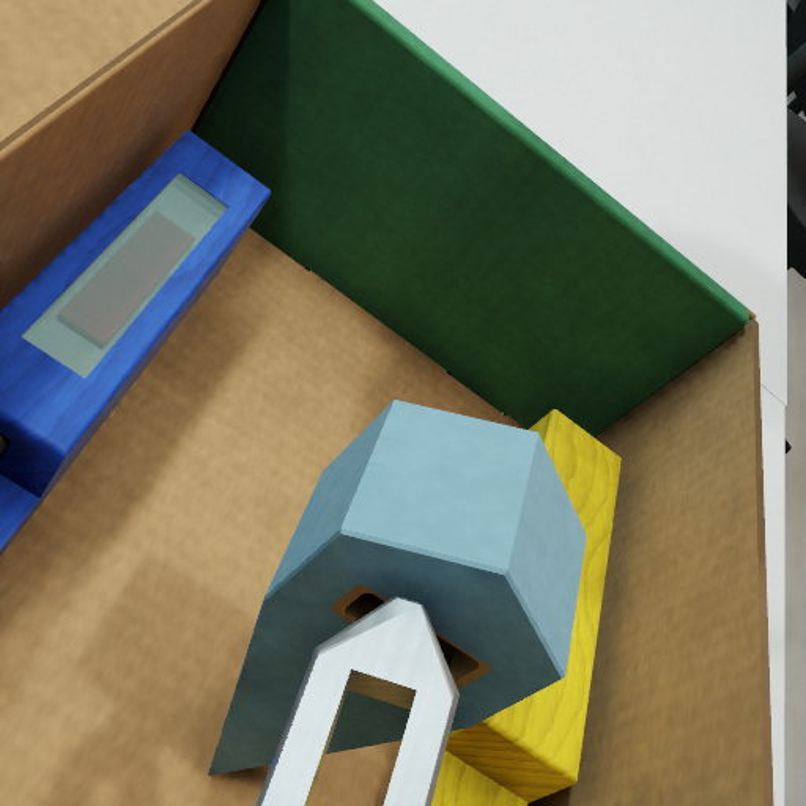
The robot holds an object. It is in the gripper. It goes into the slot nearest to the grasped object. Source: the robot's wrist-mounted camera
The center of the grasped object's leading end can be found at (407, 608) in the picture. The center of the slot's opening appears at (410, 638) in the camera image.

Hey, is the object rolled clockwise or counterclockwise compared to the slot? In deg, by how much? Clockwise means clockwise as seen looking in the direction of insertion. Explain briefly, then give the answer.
Across its leading end, its midline runs from (386, 601) to (428, 615)
Matched to the slot, that would run from (389, 598) to (425, 618)
So it's rolled about 26° counterclockwise
So: 26° counterclockwise

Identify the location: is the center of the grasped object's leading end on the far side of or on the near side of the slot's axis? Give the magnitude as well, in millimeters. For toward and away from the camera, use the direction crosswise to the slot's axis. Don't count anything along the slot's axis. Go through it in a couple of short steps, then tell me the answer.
Leading end at (407, 608), slot at (410, 638)
Gap along the axis ≈ 1.6 mm
Pushed straight in, it lands at (410, 599)
Its miss has a component of 36.9 px to the near side
Scale that way ≈ 4.04 px/mm
Offset = 36.9 / 4.04 = 9.1 mm
So: 9.1 mm to the near side

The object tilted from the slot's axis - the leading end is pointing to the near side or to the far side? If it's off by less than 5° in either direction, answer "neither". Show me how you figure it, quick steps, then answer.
Leading end at (407, 608)
20 mm back along its center line: (364, 743)
If it were straight, that would be at (367, 734)
The difference has a component of 11.5 px to the far side
At about 3.93 px/mm, that's 11.5 / 3.93 = 2.9 mm
Its tail end leans asin(2.9 / 20) = 8° that way, so its leading end points to the near side
So: near side

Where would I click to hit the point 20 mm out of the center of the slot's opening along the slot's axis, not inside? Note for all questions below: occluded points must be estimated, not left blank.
(373, 760)

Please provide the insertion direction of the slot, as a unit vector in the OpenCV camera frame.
[0.25, -0.63, 0.73]

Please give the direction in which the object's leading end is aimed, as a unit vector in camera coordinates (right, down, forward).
[0.28, -0.73, 0.63]

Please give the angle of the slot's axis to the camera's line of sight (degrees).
56
